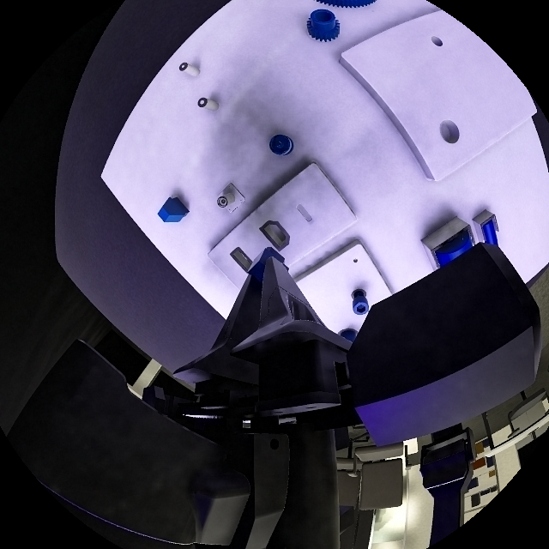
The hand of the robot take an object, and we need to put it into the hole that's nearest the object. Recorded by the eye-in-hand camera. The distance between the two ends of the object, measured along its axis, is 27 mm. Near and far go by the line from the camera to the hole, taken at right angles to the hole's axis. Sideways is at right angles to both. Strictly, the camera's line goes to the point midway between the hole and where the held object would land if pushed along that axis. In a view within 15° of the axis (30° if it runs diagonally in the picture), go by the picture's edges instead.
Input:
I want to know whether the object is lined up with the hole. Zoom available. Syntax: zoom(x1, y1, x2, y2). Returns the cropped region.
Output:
zoom(230, 180, 330, 280)
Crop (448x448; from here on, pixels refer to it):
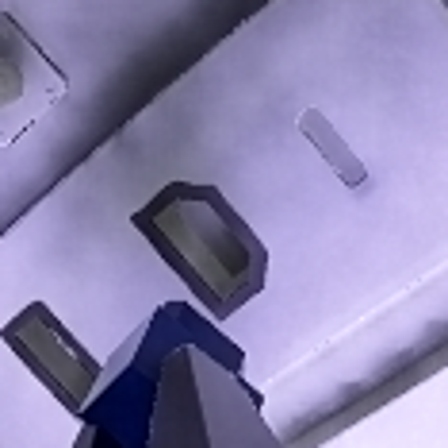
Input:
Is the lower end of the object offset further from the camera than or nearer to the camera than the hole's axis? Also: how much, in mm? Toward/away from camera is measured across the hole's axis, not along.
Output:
9 mm further
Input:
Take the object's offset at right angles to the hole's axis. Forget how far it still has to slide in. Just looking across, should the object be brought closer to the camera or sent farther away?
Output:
closer
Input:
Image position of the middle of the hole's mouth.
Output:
[206, 245]
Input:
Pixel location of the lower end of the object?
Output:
[199, 341]
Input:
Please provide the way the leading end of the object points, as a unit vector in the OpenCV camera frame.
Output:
[0.19, -0.56, 0.81]
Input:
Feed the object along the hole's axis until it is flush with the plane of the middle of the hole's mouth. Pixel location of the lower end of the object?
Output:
[218, 305]
